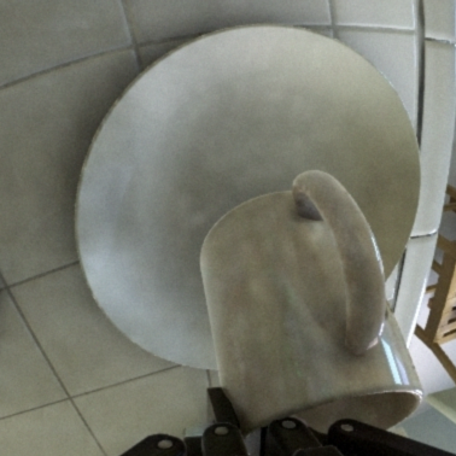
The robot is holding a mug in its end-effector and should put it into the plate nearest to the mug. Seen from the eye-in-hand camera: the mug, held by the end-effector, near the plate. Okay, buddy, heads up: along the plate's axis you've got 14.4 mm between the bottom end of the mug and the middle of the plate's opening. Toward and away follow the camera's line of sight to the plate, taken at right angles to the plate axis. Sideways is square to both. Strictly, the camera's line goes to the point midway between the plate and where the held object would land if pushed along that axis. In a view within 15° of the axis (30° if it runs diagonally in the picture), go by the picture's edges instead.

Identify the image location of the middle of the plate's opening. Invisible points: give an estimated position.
(276, 227)

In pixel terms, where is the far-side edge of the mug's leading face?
(310, 282)

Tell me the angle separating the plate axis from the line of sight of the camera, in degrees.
36°

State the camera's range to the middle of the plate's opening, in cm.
22.3 cm

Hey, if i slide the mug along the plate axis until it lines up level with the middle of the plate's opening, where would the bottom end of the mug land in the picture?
(265, 237)

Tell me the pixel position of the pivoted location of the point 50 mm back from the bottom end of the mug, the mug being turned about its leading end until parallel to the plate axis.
(322, 304)

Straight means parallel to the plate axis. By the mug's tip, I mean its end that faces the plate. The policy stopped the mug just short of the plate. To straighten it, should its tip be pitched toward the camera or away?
Its tip should be pitched away from the camera.

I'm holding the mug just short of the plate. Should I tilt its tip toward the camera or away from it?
Away from the camera.

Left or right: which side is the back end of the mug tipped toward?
Left

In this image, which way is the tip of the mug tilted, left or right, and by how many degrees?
Right, 17 degrees
